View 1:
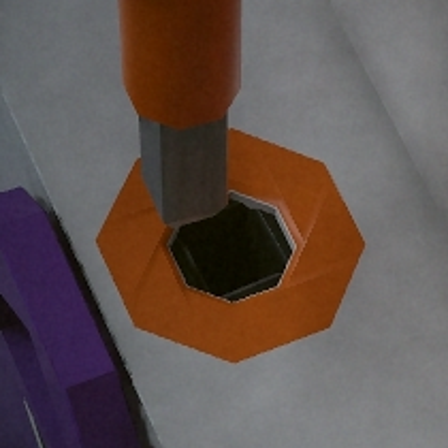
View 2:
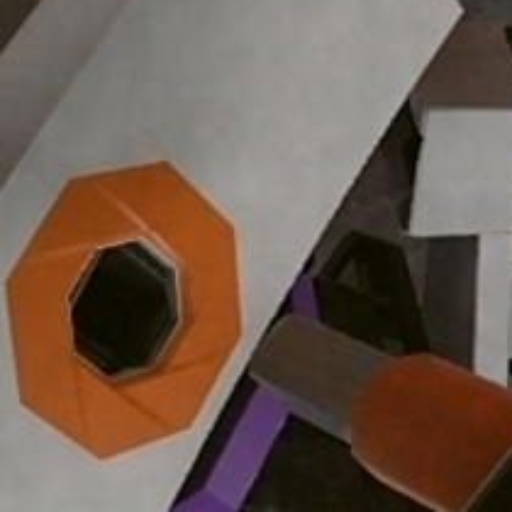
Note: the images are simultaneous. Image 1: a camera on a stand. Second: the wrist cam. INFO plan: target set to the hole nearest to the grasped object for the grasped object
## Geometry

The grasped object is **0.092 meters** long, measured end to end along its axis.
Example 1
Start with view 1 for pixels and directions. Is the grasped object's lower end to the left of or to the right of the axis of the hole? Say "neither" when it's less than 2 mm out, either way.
left
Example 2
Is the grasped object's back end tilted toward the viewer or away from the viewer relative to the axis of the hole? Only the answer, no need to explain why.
away
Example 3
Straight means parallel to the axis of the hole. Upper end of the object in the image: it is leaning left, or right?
left
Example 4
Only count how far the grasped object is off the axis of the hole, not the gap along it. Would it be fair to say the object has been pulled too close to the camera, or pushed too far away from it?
pulled
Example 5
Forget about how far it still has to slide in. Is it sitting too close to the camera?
Yes
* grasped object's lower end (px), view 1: (184, 205)
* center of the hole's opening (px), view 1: (232, 242)
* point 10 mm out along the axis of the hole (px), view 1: (236, 206)
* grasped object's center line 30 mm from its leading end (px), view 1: (181, 39)
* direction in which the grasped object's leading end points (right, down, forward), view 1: [-0.18, 0.60, 0.78]
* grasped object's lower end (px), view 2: (276, 355)
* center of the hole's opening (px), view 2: (130, 309)
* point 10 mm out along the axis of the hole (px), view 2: (180, 319)
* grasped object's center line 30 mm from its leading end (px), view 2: (453, 441)
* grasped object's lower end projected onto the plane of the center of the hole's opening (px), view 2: (179, 334)
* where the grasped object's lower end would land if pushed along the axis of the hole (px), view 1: (180, 271)
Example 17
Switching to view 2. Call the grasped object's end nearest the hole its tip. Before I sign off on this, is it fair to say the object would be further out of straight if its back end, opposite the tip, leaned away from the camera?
No
